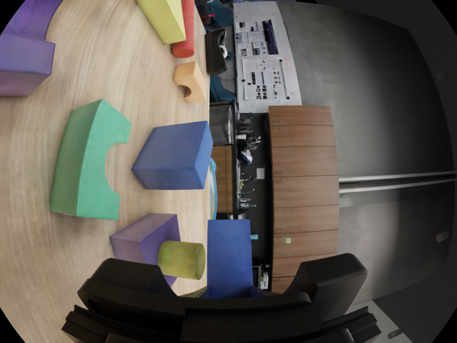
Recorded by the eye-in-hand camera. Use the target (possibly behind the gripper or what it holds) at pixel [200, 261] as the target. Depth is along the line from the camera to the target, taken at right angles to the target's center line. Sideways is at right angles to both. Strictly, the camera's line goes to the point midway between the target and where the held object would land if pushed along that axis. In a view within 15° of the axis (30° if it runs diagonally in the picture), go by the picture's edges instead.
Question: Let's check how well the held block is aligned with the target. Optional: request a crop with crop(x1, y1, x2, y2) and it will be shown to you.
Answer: crop(150, 193, 300, 343)
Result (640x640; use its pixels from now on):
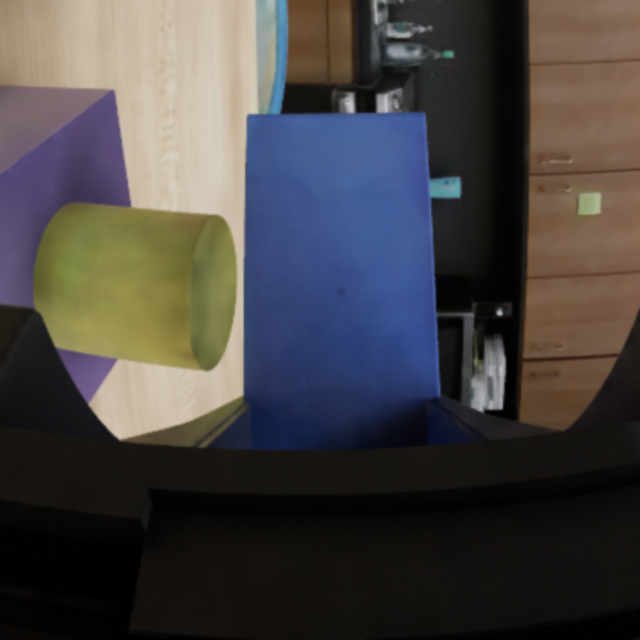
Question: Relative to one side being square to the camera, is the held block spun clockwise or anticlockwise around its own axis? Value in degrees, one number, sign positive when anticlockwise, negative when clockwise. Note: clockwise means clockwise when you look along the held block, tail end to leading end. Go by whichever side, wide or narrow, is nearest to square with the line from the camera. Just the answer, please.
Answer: -2
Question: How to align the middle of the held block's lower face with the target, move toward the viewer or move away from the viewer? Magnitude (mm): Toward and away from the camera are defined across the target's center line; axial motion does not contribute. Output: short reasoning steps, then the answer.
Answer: Leading end at [260, 305], target at [215, 292]
Gap along the axis ≈ 10.2 mm
Pushed straight on, it lands at [218, 301]
Its miss has a component of 4.0 px away from the viewer
Scale that way ≈ 1.25 px/mm
Offset = 4.0 / 1.25 = 3.2 mm
Final answer: toward, 3.2 mm
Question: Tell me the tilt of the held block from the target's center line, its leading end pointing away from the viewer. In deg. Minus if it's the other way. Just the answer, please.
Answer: -9
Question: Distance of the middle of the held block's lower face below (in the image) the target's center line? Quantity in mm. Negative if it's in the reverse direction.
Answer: +2.1
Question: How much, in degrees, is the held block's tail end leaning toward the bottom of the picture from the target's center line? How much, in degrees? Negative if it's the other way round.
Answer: -3
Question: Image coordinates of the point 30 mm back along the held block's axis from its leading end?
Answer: [388, 303]
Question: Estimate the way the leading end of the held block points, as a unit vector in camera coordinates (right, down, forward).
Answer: [-1.00, 0.01, -0.01]
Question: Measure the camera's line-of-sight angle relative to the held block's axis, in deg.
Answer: 85°
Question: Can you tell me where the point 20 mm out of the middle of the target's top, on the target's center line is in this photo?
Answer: [299, 298]
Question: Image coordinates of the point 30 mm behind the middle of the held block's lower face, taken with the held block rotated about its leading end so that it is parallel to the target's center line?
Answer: [388, 310]
